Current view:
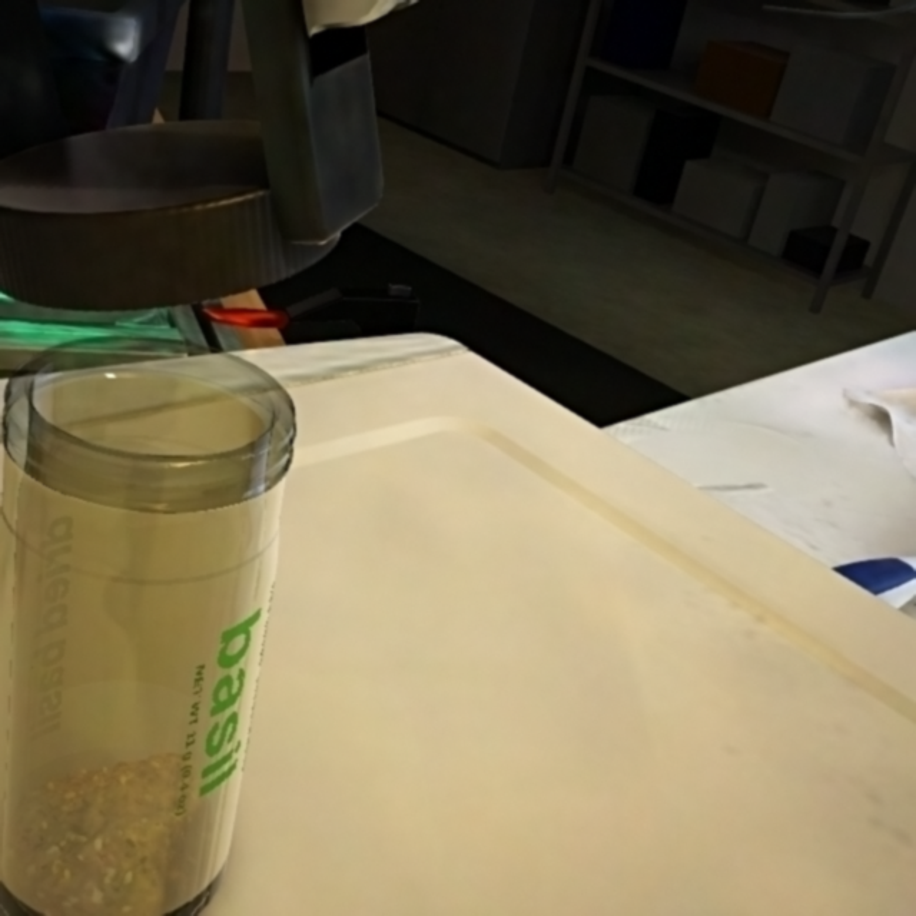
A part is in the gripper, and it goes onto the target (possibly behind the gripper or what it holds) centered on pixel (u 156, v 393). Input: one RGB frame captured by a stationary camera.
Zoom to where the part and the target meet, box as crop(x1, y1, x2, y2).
crop(0, 60, 560, 620)
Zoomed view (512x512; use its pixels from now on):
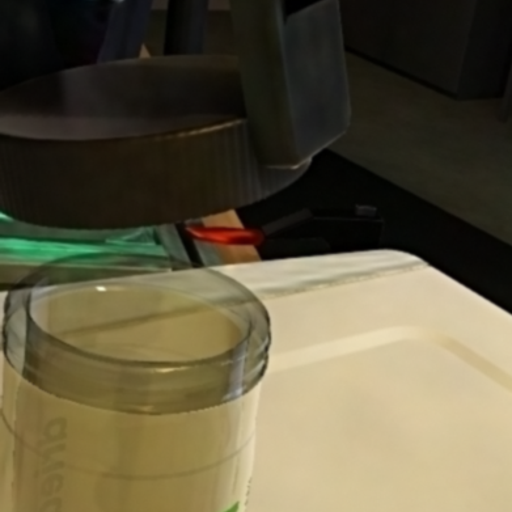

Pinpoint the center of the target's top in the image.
(143, 304)

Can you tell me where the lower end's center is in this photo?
(153, 171)

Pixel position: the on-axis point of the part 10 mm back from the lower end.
(142, 110)

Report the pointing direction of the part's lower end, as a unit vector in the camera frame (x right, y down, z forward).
[0.05, 0.88, 0.48]

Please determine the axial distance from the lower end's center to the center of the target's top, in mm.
26

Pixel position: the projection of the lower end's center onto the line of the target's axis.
(156, 165)

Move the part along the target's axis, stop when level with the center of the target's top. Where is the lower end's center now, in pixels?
(139, 312)

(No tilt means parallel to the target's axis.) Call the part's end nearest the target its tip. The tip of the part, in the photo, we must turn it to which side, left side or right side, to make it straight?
left

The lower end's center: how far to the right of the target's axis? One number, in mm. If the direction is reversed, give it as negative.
0

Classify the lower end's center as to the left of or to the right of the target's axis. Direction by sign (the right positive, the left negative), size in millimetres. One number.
0

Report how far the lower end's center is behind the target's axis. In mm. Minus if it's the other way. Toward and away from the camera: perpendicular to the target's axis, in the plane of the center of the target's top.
-3

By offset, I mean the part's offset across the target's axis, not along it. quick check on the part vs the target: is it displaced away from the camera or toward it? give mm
toward the camera, 3 mm

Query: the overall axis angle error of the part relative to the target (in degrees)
15
